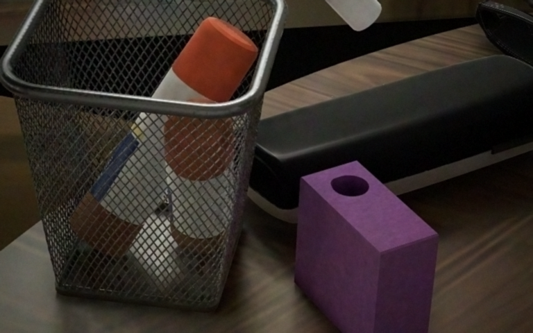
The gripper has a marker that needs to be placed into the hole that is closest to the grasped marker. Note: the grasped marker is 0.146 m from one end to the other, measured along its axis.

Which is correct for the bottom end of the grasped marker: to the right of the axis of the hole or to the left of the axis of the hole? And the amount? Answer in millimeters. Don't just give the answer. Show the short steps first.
Leading end at [368, 18], hole at [349, 185]
Gap along the axis ≈ 75.7 mm
Pushed straight in, it lands at [354, 186]
Its miss has a component of 5.0 px to the right
Scale that way ≈ 2.53 px/mm
Offset = 5.0 / 2.53 = 2.0 mm
Answer: 2.0 mm right
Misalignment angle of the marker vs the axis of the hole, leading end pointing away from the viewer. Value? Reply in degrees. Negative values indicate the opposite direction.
6
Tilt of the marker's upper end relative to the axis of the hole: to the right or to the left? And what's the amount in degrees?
43 degrees left
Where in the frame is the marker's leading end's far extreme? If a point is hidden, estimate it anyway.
[368, 8]
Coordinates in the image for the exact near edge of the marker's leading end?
[368, 28]
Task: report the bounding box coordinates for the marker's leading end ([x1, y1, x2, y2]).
[353, 4, 382, 32]
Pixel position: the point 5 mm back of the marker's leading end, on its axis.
[359, 9]
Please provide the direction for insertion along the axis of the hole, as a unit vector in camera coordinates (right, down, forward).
[-0.04, 0.83, 0.55]
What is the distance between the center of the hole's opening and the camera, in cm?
67.2 cm
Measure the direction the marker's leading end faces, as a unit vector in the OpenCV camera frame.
[0.65, 0.62, 0.43]
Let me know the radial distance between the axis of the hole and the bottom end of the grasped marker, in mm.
2.1
